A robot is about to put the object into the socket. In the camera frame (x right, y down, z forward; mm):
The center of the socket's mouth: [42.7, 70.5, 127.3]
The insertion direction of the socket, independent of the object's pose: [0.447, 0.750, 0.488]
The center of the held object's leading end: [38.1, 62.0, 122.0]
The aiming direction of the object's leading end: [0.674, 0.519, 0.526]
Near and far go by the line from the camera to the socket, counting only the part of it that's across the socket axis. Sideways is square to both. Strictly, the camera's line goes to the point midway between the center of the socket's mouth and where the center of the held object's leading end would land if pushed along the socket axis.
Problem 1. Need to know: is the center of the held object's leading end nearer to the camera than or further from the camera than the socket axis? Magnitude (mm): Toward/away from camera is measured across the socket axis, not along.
0.0 mm
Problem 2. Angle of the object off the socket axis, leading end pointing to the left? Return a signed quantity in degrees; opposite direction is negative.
-18
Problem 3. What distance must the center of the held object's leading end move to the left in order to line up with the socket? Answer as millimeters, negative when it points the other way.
0.5
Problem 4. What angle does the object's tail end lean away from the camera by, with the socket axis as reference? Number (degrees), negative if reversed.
-5
